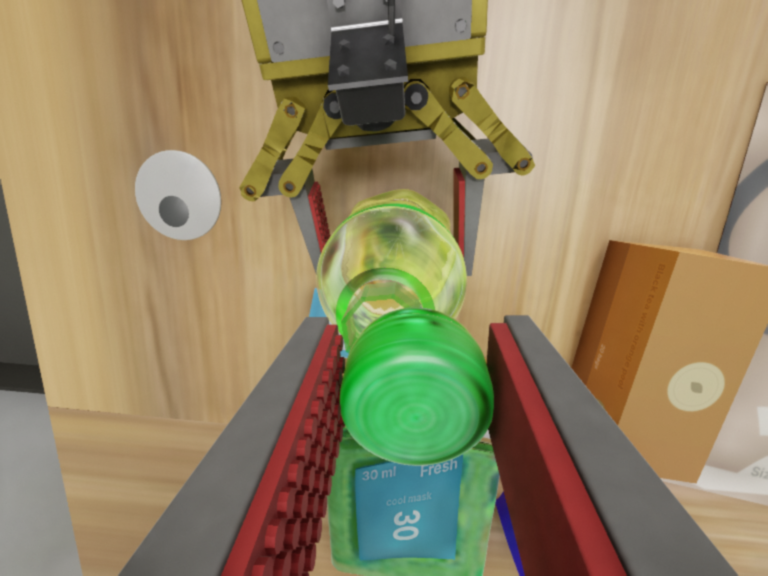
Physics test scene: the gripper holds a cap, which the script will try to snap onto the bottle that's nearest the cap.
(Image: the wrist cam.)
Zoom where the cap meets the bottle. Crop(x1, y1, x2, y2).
crop(300, 230, 520, 450)
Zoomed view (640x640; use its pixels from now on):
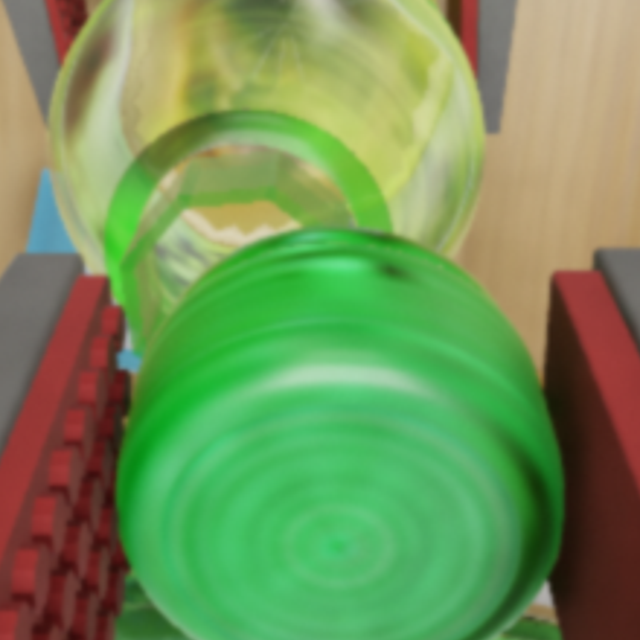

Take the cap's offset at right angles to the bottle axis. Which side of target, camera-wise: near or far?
Near.

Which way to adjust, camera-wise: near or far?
Far.

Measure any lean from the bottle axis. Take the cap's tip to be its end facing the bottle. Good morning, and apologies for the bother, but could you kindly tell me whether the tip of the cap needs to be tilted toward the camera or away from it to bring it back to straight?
Away

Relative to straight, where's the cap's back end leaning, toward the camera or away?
It's leaning away from the camera.

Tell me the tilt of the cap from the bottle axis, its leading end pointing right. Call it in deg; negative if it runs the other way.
-1
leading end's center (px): (334, 381)
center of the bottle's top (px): (239, 300)
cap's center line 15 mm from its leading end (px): (338, 522)
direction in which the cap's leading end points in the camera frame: [0.06, -0.45, 0.89]
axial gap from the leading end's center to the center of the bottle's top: 24.1 mm
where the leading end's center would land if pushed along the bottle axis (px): (330, 269)
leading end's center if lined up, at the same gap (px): (219, 419)
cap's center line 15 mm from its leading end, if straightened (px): (337, 488)
